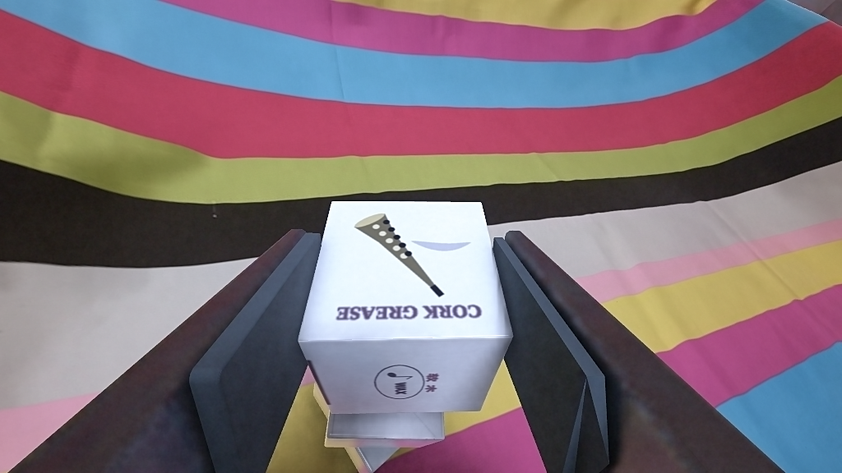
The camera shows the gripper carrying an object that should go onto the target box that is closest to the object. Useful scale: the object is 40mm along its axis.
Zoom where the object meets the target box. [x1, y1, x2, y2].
[220, 183, 510, 473]
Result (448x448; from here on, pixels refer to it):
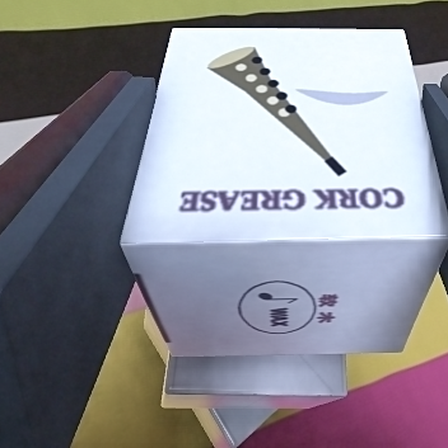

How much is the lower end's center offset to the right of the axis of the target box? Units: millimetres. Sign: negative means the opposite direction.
-0.7

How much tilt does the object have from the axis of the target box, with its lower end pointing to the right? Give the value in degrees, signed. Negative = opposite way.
+13

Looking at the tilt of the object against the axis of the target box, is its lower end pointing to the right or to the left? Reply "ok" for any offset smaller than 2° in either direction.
Right

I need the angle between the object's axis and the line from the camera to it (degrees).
28

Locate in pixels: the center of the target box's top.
(264, 286)

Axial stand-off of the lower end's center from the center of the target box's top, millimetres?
27.7 mm

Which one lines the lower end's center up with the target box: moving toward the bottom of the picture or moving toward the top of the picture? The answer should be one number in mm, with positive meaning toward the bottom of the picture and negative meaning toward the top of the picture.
+0.1

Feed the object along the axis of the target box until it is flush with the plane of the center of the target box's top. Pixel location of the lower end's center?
(261, 285)

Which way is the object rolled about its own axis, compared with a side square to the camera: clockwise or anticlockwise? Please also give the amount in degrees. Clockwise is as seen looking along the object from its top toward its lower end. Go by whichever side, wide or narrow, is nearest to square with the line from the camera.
0°

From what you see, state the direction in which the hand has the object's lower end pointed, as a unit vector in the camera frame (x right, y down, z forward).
[-0.03, 0.72, 0.70]

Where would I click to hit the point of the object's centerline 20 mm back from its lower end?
(288, 190)

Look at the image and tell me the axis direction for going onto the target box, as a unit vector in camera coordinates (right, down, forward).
[-0.26, 0.57, 0.78]

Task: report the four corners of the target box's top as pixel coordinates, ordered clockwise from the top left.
(190, 190), (340, 204), (349, 397), (163, 395)

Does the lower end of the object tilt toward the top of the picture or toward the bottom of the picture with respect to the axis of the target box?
Down

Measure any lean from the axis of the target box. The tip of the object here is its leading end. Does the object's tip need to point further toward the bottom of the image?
No

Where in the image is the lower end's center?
(288, 248)
